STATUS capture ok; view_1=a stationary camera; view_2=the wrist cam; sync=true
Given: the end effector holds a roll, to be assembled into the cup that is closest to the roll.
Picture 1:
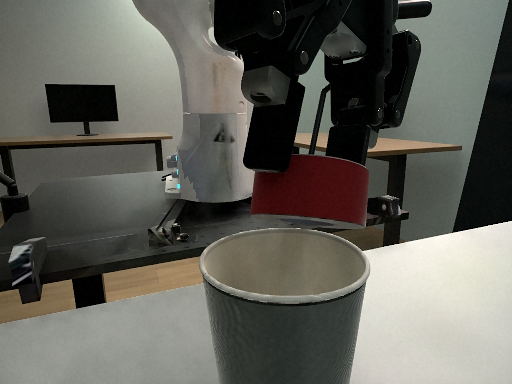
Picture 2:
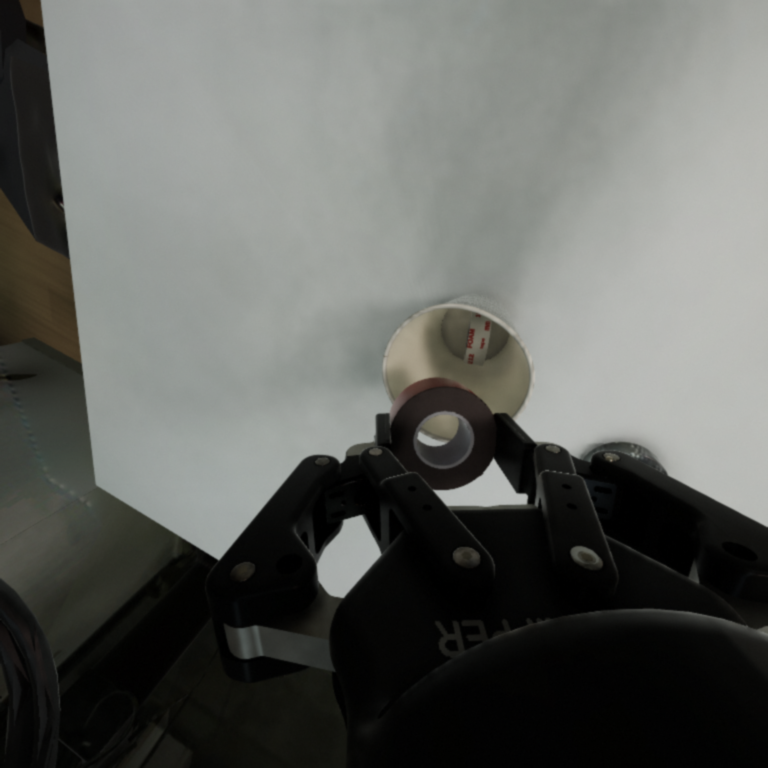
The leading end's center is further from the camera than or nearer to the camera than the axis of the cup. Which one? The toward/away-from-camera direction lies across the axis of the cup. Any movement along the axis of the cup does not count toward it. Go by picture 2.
Further
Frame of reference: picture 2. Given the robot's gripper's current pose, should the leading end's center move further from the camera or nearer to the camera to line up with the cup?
Nearer
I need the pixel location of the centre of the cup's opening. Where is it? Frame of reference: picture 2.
(452, 378)
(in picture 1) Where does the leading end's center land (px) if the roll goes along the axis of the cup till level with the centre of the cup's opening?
(305, 270)
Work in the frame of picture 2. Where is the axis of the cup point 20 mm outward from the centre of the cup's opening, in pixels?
(446, 391)
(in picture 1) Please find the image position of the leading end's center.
(306, 222)
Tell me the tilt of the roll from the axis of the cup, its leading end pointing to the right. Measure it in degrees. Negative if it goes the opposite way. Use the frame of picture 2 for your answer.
-15
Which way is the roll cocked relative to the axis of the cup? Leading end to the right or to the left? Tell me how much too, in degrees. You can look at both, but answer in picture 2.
15° left
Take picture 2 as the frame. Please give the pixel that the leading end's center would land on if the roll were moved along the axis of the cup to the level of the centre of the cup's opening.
(443, 406)
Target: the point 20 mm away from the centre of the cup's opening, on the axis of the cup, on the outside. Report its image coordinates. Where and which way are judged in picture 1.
(283, 220)
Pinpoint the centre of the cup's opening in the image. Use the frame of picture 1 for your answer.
(283, 256)
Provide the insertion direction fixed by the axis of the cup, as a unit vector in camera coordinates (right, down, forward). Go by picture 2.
[0.33, -0.36, 0.87]
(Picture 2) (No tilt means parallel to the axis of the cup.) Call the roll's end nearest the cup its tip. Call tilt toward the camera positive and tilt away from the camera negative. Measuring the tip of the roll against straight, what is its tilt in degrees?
-17°
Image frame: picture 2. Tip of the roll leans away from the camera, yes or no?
Yes
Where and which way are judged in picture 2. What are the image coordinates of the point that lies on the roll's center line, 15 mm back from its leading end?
(440, 433)
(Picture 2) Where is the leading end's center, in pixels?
(435, 424)
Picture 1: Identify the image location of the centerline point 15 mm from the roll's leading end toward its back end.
(309, 190)
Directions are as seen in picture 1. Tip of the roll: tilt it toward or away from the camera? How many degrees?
Away, 23°
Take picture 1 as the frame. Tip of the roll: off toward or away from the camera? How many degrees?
Toward, 23°
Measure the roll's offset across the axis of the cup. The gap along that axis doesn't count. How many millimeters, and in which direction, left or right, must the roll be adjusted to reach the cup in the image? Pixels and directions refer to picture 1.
11 mm, left
